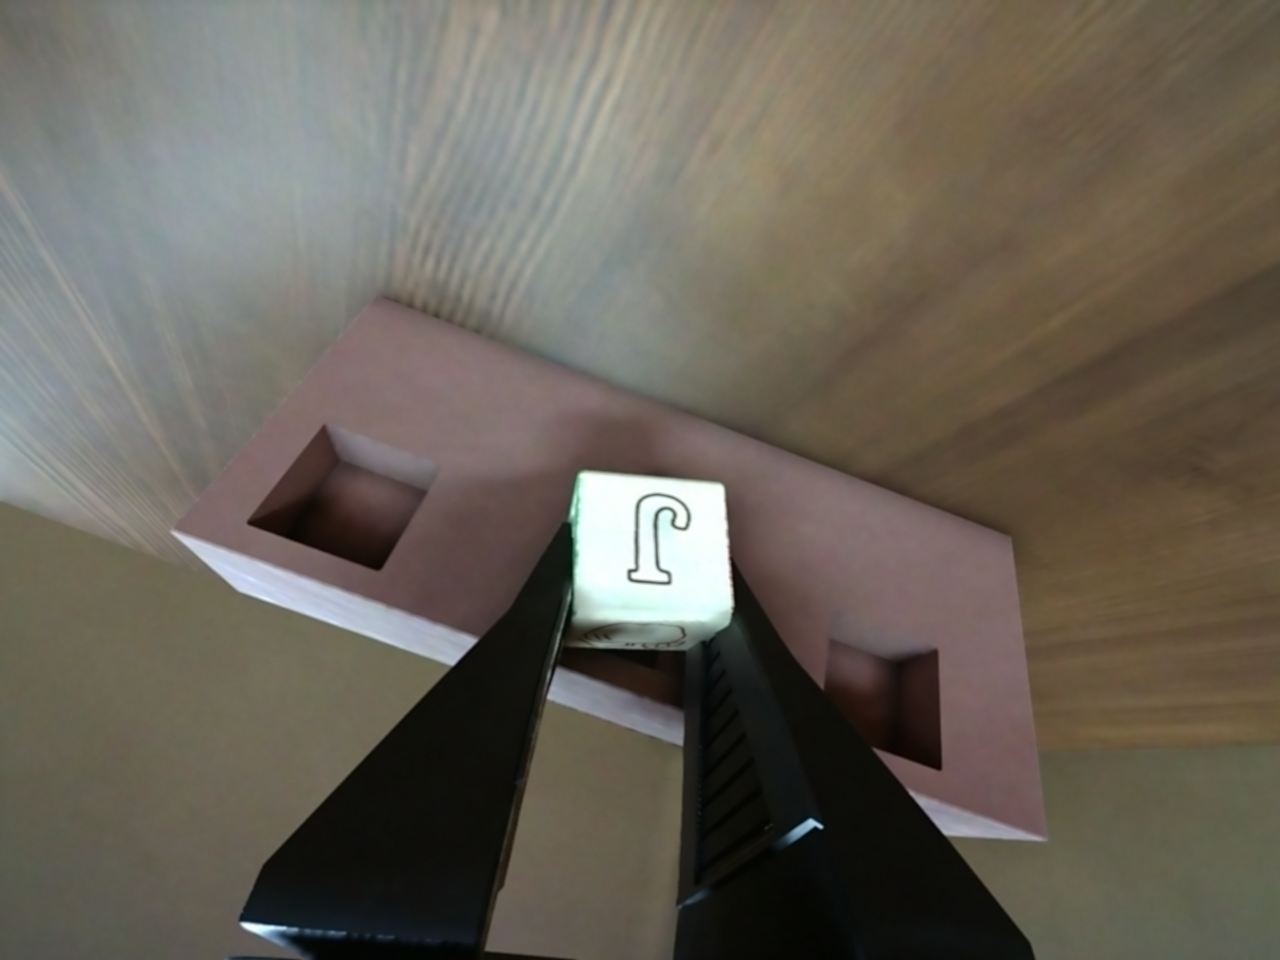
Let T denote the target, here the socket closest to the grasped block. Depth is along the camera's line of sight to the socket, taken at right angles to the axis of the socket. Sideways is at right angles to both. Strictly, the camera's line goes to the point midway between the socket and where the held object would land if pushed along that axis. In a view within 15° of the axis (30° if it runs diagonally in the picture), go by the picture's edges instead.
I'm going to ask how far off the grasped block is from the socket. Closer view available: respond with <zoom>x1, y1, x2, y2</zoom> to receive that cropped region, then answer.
<zoom>470, 470, 720, 720</zoom>
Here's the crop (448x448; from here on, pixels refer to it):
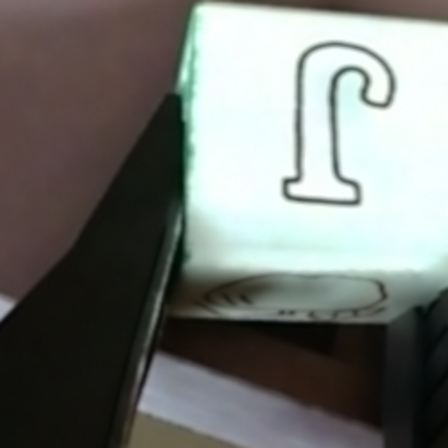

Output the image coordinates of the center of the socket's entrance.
(275, 217)

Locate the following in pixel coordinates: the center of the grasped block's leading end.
(282, 206)

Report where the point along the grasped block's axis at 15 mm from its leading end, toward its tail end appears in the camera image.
(304, 171)

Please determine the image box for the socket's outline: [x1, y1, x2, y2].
[125, 84, 406, 366]

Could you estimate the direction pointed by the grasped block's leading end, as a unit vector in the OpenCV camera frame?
[-0.20, 0.45, 0.87]

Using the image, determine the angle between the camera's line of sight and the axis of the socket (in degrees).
23

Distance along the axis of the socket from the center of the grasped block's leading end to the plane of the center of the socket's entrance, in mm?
4 mm

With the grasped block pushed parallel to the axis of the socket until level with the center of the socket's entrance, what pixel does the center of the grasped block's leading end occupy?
(276, 216)

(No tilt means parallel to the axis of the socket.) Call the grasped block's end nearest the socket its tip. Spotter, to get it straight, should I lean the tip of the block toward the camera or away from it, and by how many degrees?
Toward the camera, 4°

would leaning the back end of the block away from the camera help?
yes

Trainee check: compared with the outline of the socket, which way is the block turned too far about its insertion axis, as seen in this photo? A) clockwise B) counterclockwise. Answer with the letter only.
B

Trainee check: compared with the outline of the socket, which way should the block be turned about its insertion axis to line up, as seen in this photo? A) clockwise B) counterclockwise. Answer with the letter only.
A

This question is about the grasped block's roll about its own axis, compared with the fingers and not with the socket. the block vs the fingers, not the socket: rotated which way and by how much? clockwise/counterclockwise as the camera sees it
counterclockwise, 7°

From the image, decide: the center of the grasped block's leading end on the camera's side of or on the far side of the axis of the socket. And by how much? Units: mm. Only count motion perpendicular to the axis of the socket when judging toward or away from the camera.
0 mm
